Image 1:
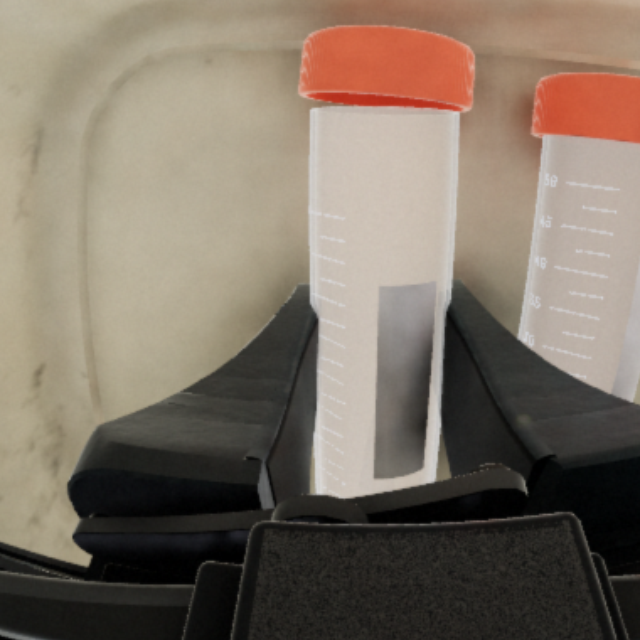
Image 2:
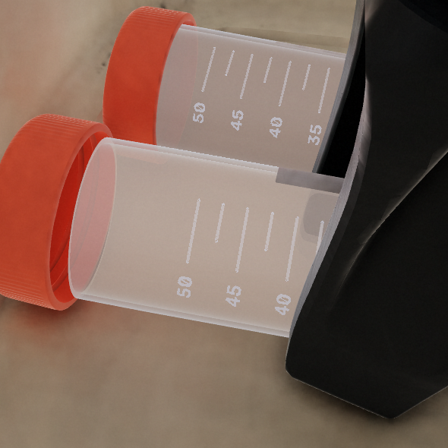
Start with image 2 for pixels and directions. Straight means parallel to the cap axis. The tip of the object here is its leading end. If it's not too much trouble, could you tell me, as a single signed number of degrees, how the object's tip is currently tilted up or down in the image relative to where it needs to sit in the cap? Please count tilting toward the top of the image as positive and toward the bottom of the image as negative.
-2.1°

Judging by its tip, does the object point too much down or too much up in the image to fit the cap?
down

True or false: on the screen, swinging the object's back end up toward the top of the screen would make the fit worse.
True

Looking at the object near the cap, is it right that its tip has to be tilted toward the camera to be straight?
No

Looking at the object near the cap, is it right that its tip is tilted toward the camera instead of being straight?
Yes
